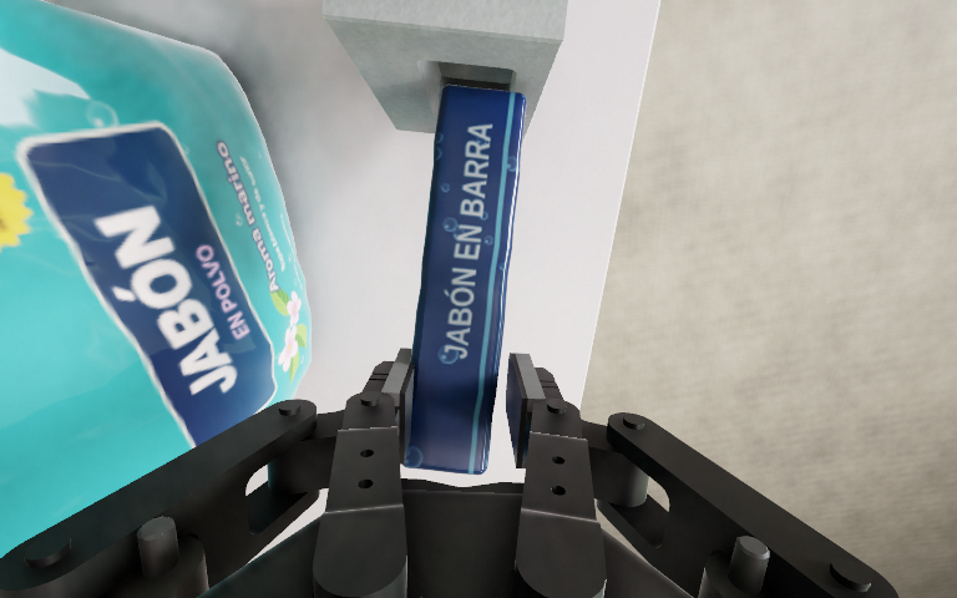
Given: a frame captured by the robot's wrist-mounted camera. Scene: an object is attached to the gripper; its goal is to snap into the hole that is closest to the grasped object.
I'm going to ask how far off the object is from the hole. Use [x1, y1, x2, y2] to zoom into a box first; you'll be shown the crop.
[210, 0, 760, 550]
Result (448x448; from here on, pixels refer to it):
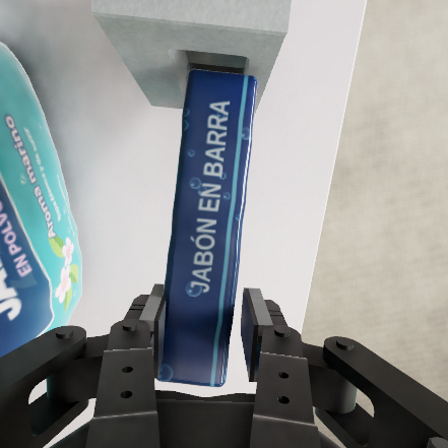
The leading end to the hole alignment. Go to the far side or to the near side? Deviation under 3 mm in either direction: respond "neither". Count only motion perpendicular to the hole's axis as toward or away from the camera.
Near side
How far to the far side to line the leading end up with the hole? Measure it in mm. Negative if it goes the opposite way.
-7
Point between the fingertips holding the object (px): (206, 312)
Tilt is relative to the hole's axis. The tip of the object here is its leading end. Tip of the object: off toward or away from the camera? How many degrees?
Away, 6°
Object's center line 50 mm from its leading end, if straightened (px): (210, 207)
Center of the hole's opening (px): (211, 84)
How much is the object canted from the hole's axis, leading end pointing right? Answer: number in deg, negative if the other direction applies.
1
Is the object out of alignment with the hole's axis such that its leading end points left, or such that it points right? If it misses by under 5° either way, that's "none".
none
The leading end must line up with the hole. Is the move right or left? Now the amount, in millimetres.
Left, 5 mm
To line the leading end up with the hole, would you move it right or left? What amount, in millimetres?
Left, 5 mm
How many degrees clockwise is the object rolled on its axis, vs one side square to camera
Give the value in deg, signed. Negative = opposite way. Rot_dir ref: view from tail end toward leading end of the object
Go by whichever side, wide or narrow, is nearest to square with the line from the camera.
0
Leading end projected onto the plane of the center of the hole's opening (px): (222, 90)
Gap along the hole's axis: 5 mm
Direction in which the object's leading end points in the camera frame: [0.11, -0.99, 0.01]
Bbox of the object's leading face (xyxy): [189, 64, 258, 126]
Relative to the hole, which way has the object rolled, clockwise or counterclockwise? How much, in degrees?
Clockwise, 1°
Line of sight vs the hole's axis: 72°
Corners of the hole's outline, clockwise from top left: (166, 47), (251, 56), (240, 107), (184, 102)
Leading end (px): (221, 101)
